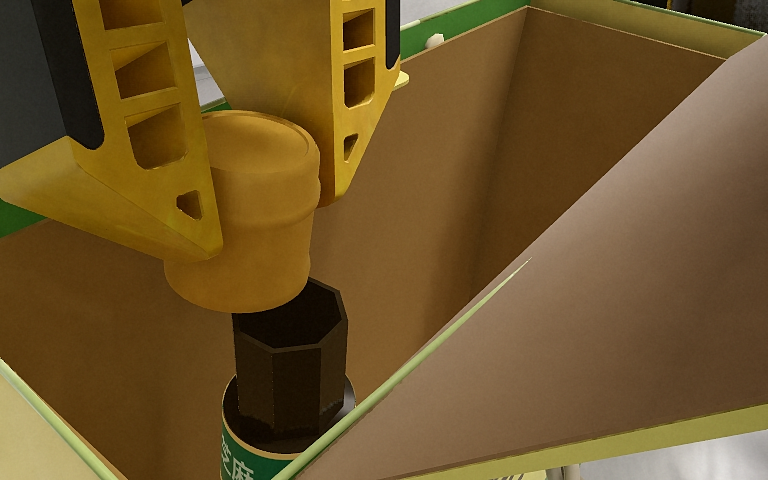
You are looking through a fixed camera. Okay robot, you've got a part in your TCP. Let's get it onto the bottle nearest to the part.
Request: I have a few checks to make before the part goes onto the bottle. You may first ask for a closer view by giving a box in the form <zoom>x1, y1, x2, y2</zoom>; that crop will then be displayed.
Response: <zoom>40, 30, 440, 430</zoom>
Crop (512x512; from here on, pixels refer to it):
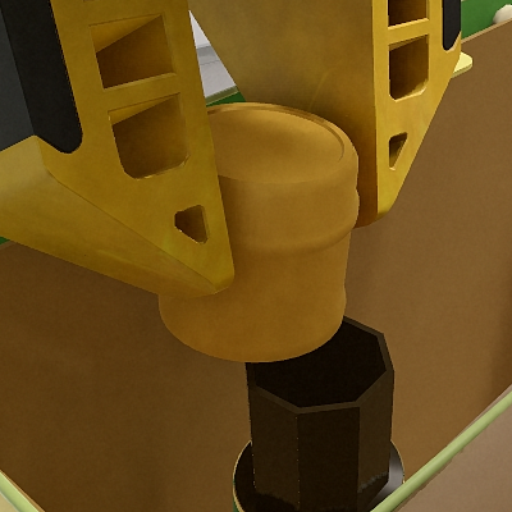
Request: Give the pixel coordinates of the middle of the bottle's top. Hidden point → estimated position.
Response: (318, 359)
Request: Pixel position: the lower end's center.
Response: (253, 304)
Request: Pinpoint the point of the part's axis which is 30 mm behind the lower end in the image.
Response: (262, 160)
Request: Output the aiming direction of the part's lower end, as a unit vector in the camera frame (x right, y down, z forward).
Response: [-0.16, 0.83, 0.54]
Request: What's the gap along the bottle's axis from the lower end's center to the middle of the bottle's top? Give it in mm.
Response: 6.1 mm
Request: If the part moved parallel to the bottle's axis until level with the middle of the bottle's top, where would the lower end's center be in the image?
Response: (255, 329)
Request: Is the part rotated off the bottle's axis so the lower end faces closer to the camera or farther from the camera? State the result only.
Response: Closer
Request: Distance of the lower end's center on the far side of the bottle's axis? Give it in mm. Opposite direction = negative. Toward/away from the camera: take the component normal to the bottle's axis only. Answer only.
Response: 9.6
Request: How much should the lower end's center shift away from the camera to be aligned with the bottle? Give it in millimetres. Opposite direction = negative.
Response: -9.6
